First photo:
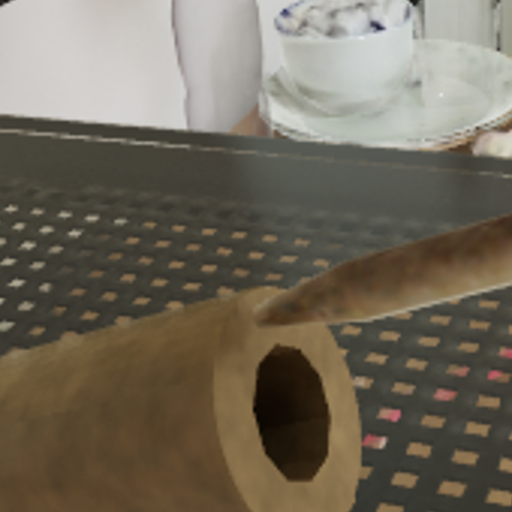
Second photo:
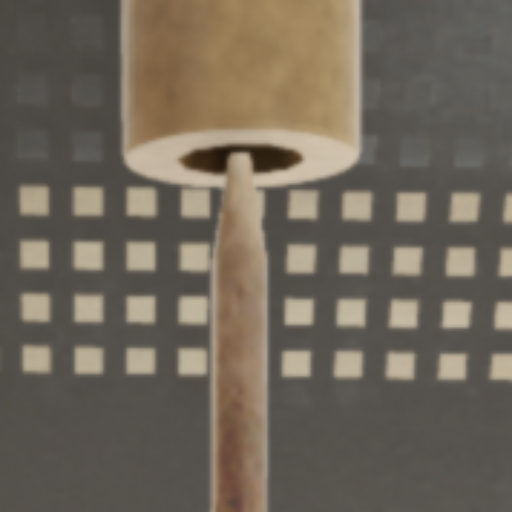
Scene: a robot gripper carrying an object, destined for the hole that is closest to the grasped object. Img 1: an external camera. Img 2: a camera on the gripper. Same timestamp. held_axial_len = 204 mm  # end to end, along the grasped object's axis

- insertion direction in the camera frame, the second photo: [0.00, -1.00, -0.05]
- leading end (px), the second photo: (239, 154)
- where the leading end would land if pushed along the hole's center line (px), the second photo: (239, 133)
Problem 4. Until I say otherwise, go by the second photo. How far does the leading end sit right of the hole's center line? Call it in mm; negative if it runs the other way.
-0.1
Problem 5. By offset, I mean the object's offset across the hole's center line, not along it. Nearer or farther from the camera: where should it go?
farther
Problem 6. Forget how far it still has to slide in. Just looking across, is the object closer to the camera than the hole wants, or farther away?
closer
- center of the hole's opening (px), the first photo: (293, 412)
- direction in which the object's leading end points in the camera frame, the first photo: [-0.84, 0.23, 0.50]
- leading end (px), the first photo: (259, 316)
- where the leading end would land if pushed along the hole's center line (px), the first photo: (240, 321)
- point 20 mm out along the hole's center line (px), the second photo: (241, 410)
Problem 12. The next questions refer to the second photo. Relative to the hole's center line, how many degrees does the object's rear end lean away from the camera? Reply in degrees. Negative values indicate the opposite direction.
0
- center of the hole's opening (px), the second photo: (241, 160)
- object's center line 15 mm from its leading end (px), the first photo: (452, 266)
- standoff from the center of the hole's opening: 1.7 mm
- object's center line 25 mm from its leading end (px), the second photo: (237, 483)
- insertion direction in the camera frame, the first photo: [-0.84, 0.23, 0.49]
